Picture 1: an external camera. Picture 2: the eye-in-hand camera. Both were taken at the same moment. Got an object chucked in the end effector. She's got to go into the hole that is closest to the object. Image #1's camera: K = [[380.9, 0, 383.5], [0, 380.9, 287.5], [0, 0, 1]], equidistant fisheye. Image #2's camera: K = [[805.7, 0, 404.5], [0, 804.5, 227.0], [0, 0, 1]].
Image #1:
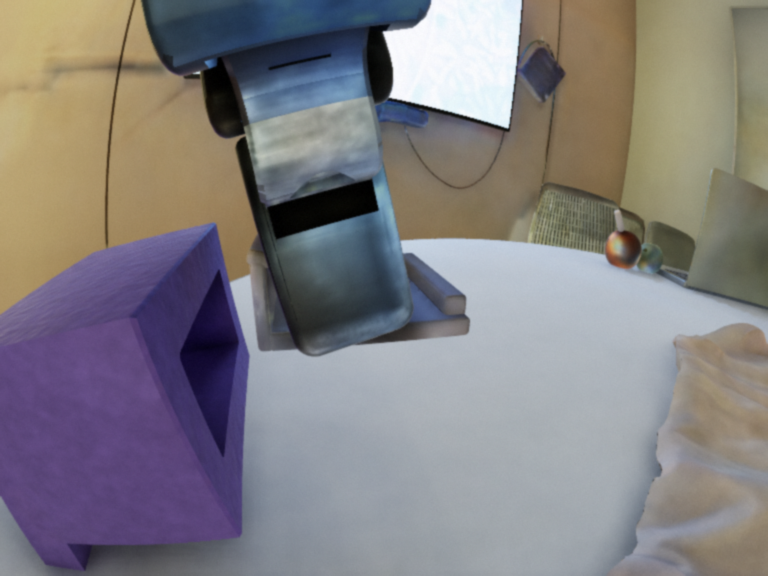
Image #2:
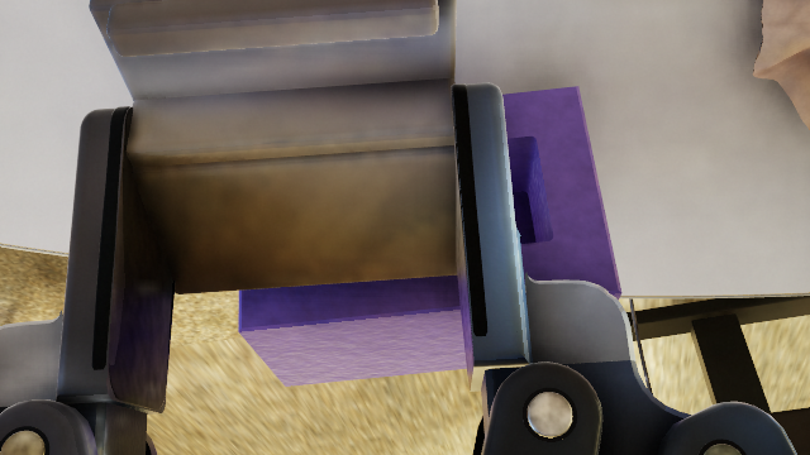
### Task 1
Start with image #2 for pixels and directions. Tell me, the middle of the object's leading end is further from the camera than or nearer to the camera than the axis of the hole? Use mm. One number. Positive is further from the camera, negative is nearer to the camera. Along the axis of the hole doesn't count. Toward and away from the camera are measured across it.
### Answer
-7

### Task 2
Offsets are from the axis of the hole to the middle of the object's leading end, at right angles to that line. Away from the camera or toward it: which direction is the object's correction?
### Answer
Away from the camera.

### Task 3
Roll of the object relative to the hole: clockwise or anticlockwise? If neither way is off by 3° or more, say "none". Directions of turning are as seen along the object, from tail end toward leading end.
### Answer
none

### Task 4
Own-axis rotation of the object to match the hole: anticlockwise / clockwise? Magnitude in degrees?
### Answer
1° anticlockwise

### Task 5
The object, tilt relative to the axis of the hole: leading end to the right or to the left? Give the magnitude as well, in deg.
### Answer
4° left

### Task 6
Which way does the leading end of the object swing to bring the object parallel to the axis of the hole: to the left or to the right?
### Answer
right

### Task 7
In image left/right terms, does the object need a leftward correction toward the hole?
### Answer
No

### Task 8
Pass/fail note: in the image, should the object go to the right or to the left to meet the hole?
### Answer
To the right

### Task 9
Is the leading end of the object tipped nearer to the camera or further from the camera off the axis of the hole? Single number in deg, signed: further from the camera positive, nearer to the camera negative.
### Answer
-7

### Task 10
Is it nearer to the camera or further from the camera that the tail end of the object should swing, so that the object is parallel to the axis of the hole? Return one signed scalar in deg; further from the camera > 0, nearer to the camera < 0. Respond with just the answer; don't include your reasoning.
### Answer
-7
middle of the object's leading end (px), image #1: (259, 270)
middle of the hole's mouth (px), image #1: (217, 346)
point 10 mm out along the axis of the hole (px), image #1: (265, 337)
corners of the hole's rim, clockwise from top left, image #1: (219, 268), (239, 341), (223, 459), (178, 355)
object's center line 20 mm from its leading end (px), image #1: (346, 266)
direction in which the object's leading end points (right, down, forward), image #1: [-0.97, 0.05, -0.22]
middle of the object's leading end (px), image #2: (318, 232)
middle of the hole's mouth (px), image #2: (417, 199)
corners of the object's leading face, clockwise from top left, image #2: (186, 190), (450, 172), (462, 277), (174, 298)
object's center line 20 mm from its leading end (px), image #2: (299, 153)
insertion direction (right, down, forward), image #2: [0.07, 0.42, 0.91]
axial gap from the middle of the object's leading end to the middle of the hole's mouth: 10 mm
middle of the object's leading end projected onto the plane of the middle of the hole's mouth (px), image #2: (329, 258)
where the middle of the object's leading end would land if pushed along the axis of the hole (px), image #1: (216, 279)
